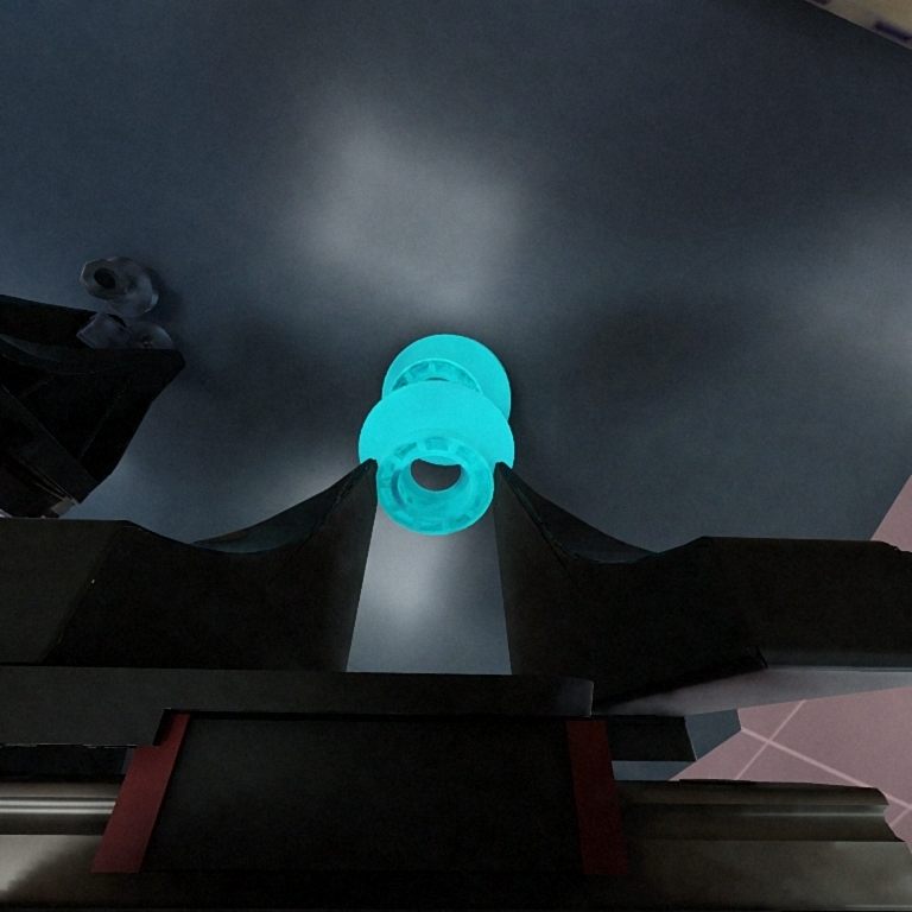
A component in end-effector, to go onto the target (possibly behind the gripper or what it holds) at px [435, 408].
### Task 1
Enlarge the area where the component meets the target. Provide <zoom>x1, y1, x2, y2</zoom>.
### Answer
<zoom>320, 300, 580, 560</zoom>
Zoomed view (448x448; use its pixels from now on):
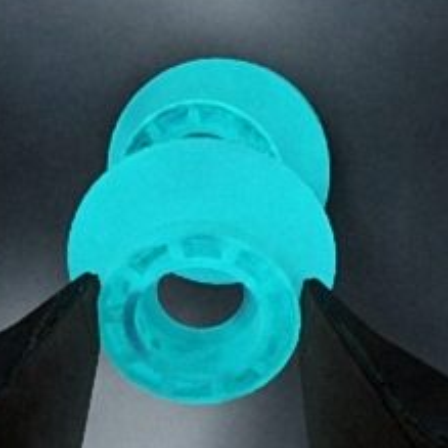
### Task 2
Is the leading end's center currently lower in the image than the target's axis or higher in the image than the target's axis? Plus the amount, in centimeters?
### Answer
1.70 cm lower
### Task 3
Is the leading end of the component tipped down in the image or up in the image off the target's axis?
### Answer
Up
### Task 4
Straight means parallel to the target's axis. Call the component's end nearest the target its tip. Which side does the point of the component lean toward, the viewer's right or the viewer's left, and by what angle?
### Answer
The viewer's left, 8°
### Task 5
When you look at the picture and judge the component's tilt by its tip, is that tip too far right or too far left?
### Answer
The tip is too far left.
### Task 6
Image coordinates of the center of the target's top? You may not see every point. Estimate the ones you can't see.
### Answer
(200, 186)
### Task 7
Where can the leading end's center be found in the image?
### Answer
(202, 264)
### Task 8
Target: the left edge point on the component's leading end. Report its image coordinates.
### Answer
(70, 269)
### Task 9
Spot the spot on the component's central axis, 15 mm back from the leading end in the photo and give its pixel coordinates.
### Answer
(200, 297)
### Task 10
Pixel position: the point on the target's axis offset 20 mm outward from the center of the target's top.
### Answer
(183, 198)
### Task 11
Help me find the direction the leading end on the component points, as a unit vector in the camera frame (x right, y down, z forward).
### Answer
[-0.01, -0.48, 0.88]
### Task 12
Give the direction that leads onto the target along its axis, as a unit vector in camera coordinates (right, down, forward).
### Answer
[0.14, -0.24, 0.96]
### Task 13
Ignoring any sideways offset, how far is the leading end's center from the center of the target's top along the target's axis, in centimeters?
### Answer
Unclear when looking along the axis: about 0.00 to 1.60 cm. A side view would help.
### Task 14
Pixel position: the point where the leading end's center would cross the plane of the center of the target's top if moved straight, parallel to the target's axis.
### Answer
(210, 253)
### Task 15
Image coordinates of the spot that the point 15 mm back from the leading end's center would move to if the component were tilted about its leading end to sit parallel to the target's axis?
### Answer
(189, 281)
